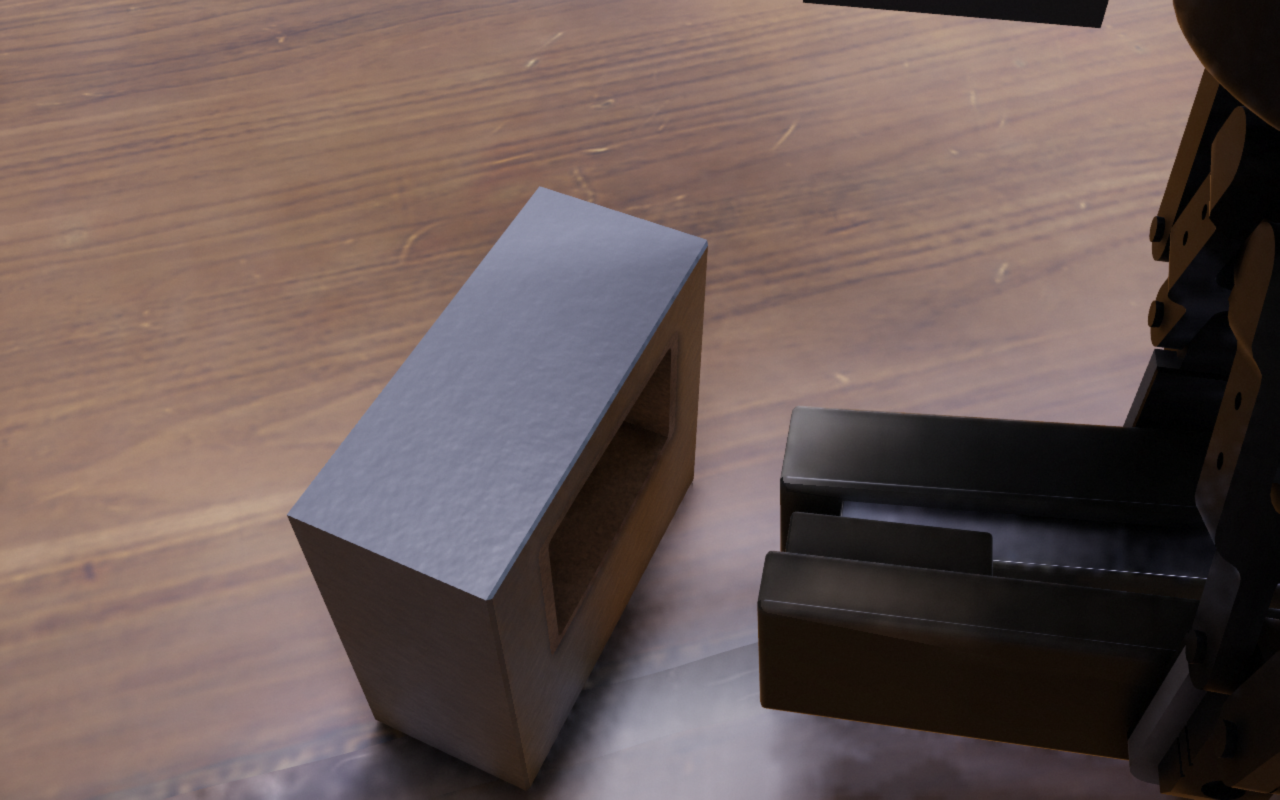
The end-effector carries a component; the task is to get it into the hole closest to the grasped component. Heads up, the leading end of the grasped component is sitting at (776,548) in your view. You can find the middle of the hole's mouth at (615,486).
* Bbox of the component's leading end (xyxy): [755, 394, 793, 710]
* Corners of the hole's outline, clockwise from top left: (671,337), (668,441), (558,638), (547,544)
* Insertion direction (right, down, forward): [-0.91, -0.33, 0.26]
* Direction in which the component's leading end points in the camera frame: [-0.97, -0.09, 0.21]
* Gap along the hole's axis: 35.5 mm
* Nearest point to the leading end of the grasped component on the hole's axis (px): (776,549)
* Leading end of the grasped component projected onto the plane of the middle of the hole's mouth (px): (615,485)

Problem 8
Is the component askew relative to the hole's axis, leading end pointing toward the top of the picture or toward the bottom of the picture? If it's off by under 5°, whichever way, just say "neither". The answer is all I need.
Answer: Down

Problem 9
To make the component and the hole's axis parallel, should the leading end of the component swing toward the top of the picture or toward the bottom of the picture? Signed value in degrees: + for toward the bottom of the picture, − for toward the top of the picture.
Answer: -15

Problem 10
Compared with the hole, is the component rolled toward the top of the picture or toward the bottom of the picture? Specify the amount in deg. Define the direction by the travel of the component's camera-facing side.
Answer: 5° up

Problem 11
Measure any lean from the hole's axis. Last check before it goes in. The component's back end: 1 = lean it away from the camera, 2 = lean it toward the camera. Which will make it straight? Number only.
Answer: 2

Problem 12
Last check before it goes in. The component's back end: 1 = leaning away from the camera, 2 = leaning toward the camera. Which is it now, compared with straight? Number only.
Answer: 1
